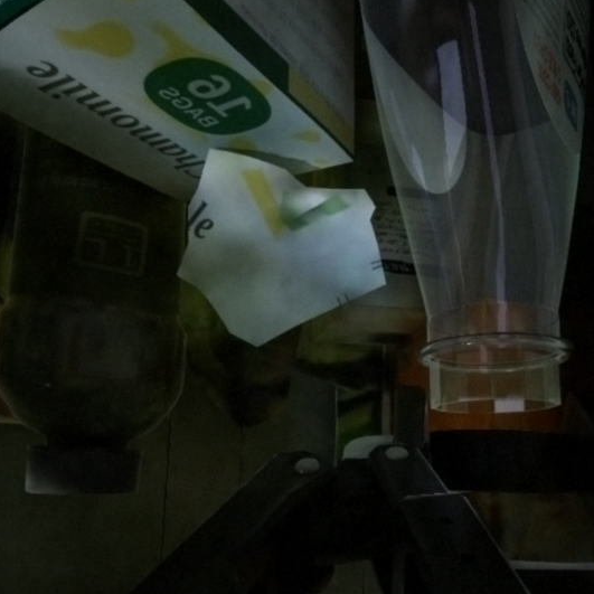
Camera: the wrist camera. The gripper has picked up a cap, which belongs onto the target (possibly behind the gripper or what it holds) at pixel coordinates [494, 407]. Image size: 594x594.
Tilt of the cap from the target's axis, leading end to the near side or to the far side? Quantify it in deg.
Near side, 0.7°

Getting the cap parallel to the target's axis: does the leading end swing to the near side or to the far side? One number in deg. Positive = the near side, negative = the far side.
-0.7

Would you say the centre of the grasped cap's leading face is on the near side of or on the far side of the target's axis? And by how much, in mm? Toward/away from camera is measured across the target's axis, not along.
Hard to tell from this view: somewhere between 3.0 mm to the far side and 14.0 mm to the far side. I'd look again from closer, or from another side.

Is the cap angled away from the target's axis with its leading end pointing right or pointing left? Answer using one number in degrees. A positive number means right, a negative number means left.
+0.6
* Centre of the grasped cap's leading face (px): (496, 433)
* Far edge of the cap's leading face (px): (496, 437)
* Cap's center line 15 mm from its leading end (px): (497, 490)
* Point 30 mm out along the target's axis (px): (497, 525)
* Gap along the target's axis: 6.4 mm
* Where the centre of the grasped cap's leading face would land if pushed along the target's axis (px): (495, 410)
